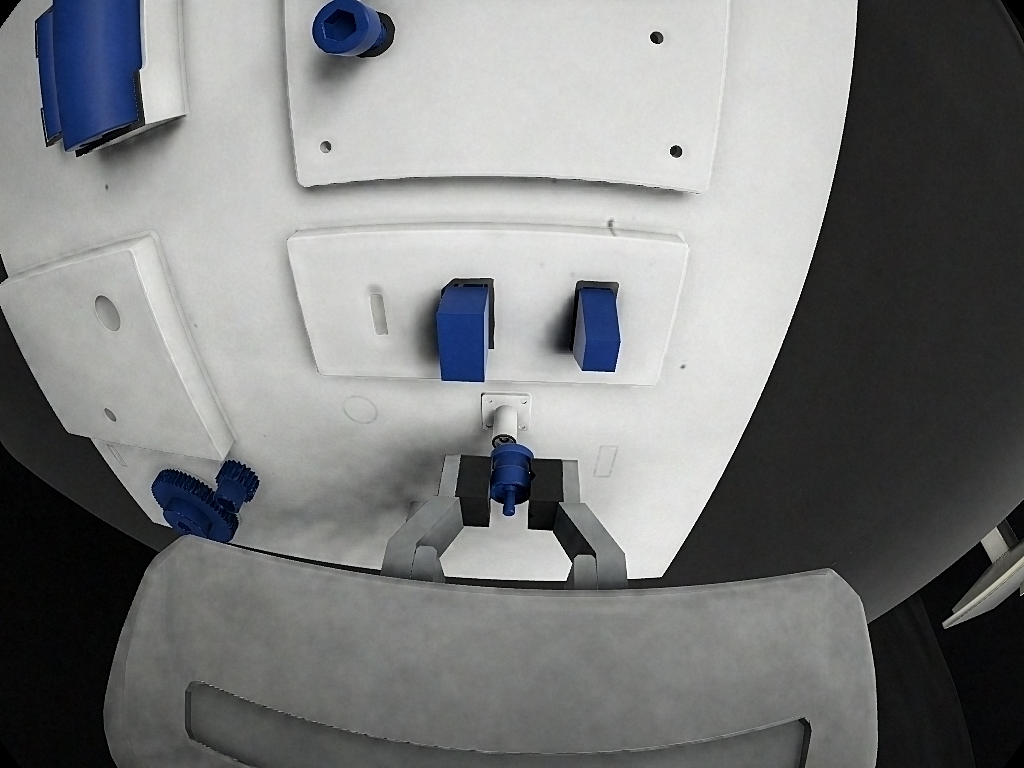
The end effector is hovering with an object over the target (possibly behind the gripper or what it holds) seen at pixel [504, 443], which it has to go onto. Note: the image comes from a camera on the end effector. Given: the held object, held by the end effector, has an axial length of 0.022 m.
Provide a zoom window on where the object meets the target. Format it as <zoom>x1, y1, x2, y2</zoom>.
<zoom>450, 420, 580, 550</zoom>
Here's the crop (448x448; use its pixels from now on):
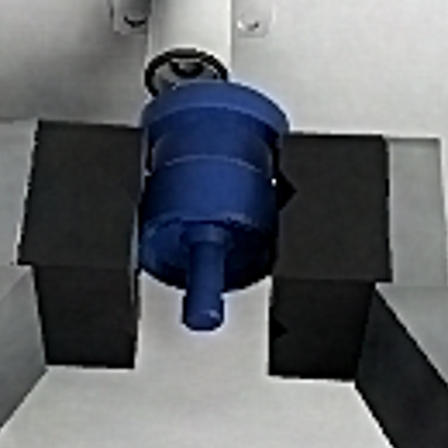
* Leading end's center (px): [214, 126]
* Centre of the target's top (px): [186, 82]
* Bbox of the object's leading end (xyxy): [138, 77, 290, 172]
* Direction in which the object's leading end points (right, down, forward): [0.05, -0.66, 0.75]
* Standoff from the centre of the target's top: 5.9 mm
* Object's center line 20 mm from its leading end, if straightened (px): [208, 295]
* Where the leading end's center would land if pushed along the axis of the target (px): [215, 82]
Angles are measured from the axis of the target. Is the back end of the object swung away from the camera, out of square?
Yes
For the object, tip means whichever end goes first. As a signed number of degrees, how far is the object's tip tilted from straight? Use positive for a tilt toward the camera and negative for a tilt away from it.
+3.1°
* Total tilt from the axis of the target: 3.3 degrees
